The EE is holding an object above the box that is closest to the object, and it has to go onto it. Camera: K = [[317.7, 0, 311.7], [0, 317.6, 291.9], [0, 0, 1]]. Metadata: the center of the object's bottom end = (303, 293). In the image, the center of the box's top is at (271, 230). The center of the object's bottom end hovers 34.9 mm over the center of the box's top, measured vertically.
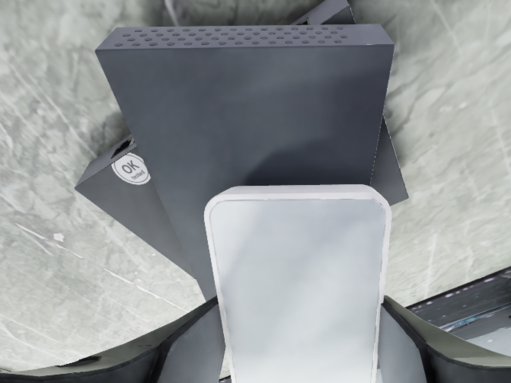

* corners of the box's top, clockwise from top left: (91, 48), (396, 43), (348, 308), (212, 318)
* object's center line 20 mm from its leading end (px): (301, 314)
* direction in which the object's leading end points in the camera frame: [0.02, -0.45, 0.89]
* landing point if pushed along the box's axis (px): (298, 243)
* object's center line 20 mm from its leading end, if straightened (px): (306, 328)
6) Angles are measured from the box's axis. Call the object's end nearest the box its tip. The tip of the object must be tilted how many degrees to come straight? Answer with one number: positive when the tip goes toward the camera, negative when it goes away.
+26°
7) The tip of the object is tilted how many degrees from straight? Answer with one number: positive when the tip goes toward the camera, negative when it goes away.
-26°
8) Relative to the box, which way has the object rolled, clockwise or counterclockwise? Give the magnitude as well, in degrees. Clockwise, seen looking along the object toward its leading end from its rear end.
counterclockwise, 1°
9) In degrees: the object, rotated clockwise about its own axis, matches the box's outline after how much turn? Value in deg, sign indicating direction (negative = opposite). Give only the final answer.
1
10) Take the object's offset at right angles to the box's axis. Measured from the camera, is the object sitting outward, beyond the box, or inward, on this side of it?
Outward
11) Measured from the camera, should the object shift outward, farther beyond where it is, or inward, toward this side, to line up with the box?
Inward
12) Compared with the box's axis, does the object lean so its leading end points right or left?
right
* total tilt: 27°
